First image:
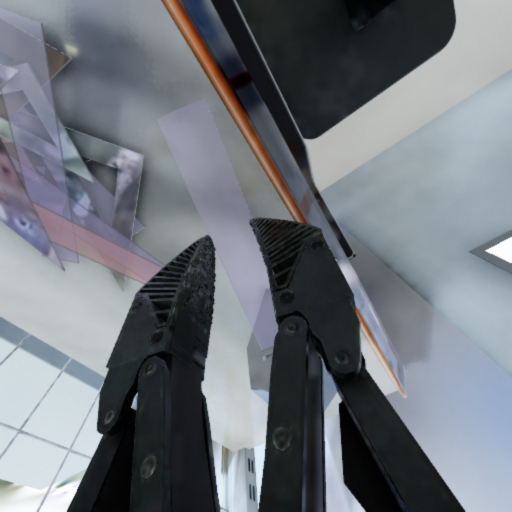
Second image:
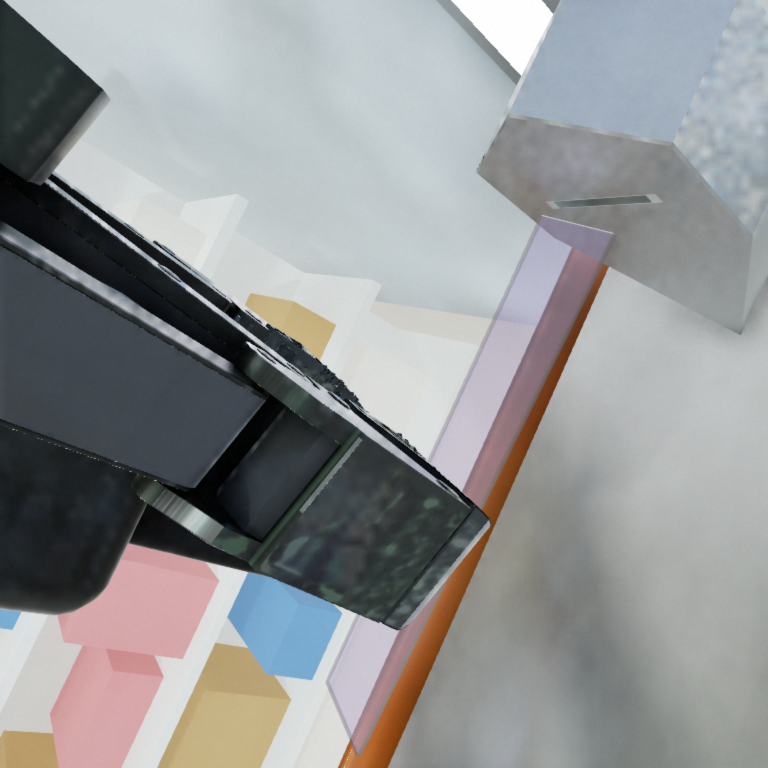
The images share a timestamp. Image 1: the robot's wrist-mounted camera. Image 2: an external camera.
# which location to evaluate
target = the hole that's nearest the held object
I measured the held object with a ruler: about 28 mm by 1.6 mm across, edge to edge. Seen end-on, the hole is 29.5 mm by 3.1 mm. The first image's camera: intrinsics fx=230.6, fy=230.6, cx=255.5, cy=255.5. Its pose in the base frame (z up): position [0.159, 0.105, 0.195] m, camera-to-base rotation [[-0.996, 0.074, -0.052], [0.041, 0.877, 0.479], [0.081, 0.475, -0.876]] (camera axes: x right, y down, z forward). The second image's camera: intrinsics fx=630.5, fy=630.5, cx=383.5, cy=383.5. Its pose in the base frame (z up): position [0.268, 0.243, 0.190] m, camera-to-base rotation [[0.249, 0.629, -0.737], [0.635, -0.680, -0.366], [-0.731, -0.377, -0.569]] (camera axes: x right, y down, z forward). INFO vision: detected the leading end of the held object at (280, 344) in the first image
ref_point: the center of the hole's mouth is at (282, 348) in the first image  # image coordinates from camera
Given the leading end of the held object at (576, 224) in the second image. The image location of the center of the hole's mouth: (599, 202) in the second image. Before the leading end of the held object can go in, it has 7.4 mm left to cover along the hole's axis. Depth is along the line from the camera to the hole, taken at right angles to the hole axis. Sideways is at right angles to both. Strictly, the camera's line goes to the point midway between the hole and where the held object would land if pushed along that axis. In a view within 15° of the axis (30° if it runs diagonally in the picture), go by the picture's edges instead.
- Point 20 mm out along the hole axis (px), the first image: (268, 333)
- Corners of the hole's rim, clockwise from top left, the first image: (265, 355), (298, 337), (299, 341), (266, 359)
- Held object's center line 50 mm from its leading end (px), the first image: (255, 286)
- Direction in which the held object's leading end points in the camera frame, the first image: [0.36, 0.88, 0.31]
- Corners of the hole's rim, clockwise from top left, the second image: (553, 201), (645, 195), (652, 202), (559, 207)
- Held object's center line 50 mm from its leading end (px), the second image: (492, 399)
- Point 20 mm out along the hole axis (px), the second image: (566, 272)
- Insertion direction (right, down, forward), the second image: [0.43, -0.90, 0.05]
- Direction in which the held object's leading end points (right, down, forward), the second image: [0.39, -0.90, -0.22]
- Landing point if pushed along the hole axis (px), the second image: (588, 198)
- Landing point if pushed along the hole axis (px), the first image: (285, 349)
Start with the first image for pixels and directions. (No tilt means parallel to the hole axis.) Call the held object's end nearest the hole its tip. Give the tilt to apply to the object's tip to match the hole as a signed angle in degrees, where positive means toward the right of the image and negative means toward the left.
+14.7°
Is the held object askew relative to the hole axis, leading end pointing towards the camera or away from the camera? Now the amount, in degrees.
Towards, 5.1 degrees
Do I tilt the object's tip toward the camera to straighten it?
No.
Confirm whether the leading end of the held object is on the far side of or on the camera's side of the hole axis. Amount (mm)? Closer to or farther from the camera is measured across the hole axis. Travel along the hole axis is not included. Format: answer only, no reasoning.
Camera's side, 3 mm
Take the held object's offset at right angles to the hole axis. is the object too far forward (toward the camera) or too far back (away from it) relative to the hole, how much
too far forward, 3 mm
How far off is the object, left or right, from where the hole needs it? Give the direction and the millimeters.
1 mm right
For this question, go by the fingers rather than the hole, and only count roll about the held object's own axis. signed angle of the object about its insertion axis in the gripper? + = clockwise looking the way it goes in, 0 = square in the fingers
-5.8°
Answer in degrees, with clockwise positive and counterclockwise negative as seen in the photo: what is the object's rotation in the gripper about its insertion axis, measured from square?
-5.8°
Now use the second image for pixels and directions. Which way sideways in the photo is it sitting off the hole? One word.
left
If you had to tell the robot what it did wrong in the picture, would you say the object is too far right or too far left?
I'd say it's too far left.
